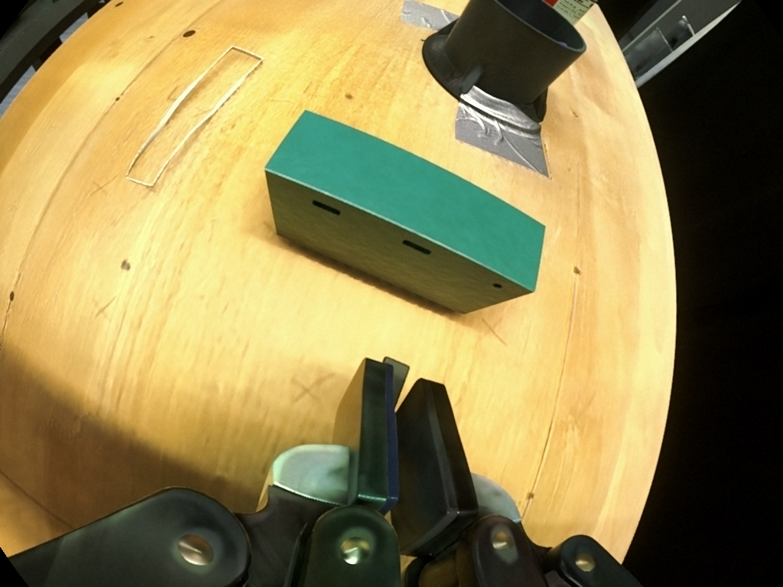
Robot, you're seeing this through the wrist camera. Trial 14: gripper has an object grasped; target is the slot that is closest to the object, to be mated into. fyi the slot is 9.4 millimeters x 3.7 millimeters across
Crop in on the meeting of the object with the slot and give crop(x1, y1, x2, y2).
crop(300, 180, 520, 400)
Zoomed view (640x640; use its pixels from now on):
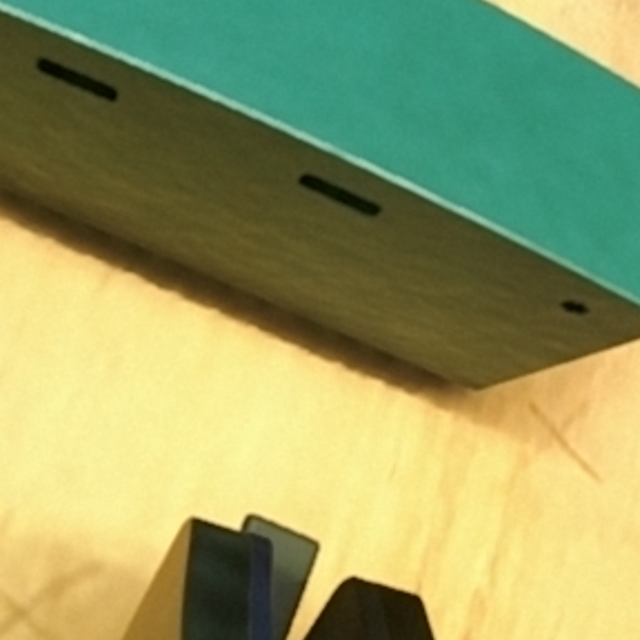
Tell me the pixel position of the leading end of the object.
(285, 526)
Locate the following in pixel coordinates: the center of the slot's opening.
(340, 195)
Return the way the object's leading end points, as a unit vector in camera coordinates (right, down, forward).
[0.34, -0.89, 0.29]
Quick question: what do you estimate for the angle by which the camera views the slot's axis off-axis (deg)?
65
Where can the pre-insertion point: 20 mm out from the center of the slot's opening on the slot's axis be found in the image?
(277, 368)
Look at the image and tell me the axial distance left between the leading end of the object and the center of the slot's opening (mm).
34.6
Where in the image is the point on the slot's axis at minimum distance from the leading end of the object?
(227, 507)
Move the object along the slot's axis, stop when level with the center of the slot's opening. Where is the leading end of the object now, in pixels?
(394, 204)
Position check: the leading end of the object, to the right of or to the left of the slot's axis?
right
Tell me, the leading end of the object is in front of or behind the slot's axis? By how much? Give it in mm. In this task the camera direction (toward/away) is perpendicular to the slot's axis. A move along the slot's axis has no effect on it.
2.3 mm in front
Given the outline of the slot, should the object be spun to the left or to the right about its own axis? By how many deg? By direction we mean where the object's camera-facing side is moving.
7° left
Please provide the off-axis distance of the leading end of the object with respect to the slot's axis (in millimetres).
6.2
